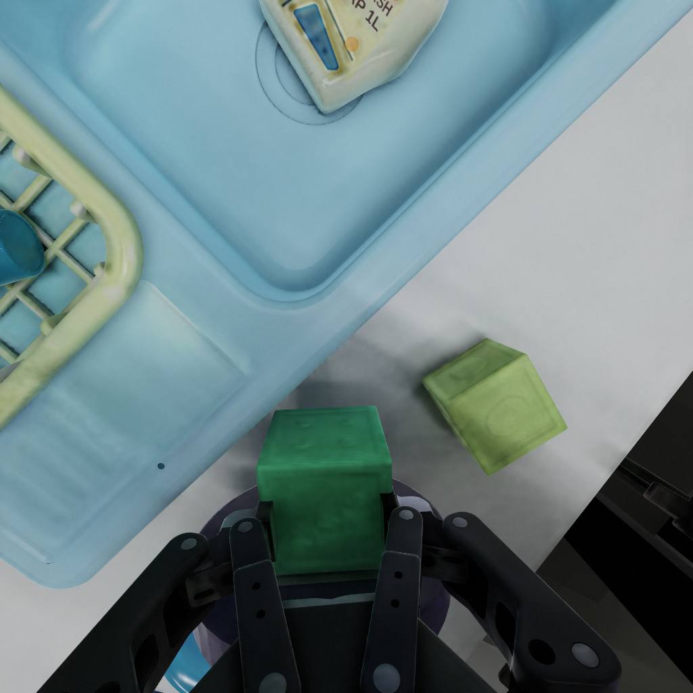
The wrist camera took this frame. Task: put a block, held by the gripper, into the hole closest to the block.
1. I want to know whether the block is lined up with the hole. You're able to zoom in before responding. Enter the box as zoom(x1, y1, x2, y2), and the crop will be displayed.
zoom(160, 390, 430, 660)
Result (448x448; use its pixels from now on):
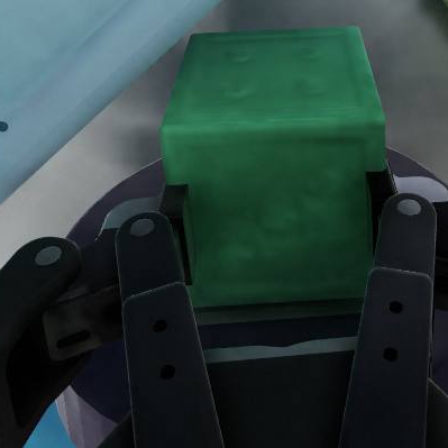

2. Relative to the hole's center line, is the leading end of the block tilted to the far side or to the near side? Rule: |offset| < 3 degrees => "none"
Far side

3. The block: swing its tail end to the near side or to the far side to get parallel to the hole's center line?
Far side

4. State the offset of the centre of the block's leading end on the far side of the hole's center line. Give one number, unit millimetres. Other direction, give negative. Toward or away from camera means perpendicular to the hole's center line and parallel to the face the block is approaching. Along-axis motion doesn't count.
-4.2

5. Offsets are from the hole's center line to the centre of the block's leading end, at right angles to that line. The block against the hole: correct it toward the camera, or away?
away

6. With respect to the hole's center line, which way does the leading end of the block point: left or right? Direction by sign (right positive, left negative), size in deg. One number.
-1

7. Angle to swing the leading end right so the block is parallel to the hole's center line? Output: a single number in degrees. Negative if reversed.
1

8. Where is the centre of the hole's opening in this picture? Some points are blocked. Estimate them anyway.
(267, 235)

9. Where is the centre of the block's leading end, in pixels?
(284, 230)

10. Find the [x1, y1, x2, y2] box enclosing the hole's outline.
[157, 176, 369, 315]

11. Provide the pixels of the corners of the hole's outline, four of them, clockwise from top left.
(189, 187), (348, 176), (369, 300), (157, 315)

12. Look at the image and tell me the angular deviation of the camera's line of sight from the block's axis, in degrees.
49 degrees

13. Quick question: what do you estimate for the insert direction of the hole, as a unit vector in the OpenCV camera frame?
[0.05, 0.98, 0.20]

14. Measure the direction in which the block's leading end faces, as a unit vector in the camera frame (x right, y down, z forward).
[0.03, 0.96, 0.26]

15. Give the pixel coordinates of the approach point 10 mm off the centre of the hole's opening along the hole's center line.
(265, 207)

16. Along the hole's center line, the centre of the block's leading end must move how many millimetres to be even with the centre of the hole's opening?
4.6 mm

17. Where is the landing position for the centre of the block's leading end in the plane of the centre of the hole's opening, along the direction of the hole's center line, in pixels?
(285, 243)

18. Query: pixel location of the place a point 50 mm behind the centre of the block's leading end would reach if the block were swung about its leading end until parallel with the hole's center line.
(274, 76)
